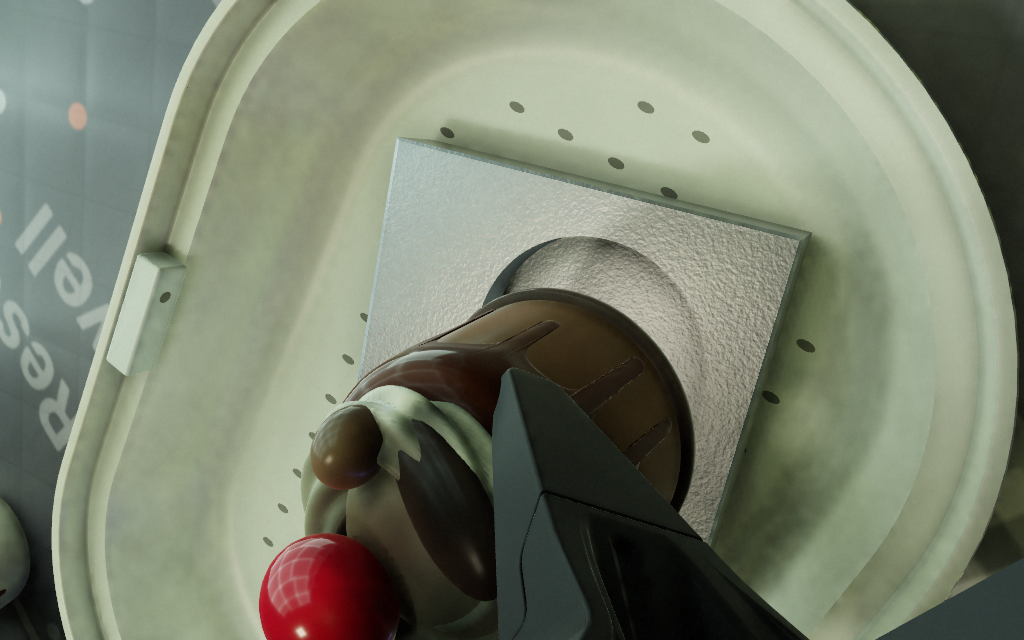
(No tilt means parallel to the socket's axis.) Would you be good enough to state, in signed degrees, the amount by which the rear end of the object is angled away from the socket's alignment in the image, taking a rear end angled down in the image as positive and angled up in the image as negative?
+3°
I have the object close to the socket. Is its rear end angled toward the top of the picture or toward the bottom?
Bottom
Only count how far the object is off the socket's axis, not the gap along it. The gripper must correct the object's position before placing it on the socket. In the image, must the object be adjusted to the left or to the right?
To the left
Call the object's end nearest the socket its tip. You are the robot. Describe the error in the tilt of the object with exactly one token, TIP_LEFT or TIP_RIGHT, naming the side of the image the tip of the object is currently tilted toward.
TIP_RIGHT
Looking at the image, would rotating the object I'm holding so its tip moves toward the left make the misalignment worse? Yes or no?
No
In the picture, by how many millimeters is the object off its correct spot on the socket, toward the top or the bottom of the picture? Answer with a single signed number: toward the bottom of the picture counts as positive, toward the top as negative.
+7 mm
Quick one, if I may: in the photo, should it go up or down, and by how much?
Up, 7 mm
